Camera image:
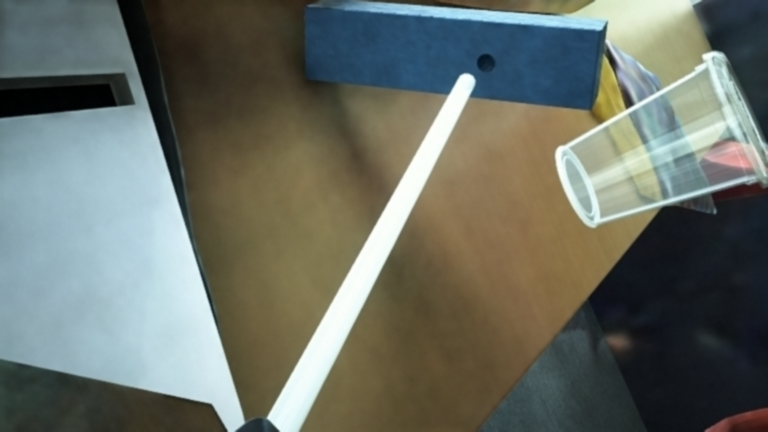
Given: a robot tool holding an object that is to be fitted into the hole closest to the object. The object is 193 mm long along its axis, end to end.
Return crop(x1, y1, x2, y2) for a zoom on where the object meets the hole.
crop(400, 30, 500, 130)
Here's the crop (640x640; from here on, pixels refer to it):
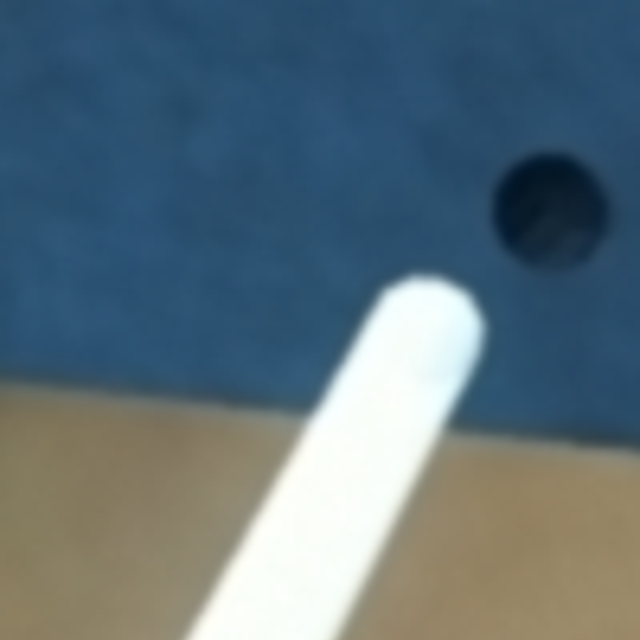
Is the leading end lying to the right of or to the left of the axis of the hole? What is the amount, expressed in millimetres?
right, 0.1 mm
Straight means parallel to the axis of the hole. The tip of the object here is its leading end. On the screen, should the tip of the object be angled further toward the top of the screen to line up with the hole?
No
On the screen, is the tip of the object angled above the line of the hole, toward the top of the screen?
Yes
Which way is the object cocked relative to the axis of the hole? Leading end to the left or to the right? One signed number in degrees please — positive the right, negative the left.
-3
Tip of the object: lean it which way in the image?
Right
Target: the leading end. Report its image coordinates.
(426, 332)
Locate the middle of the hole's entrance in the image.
(550, 212)
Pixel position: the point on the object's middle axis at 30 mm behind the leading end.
(299, 571)
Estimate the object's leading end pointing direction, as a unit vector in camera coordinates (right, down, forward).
[0.28, -0.51, 0.81]
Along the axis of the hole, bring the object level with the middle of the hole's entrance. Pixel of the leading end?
(551, 221)
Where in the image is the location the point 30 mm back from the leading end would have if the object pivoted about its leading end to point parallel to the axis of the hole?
(266, 476)
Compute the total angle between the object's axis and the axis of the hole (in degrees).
9°
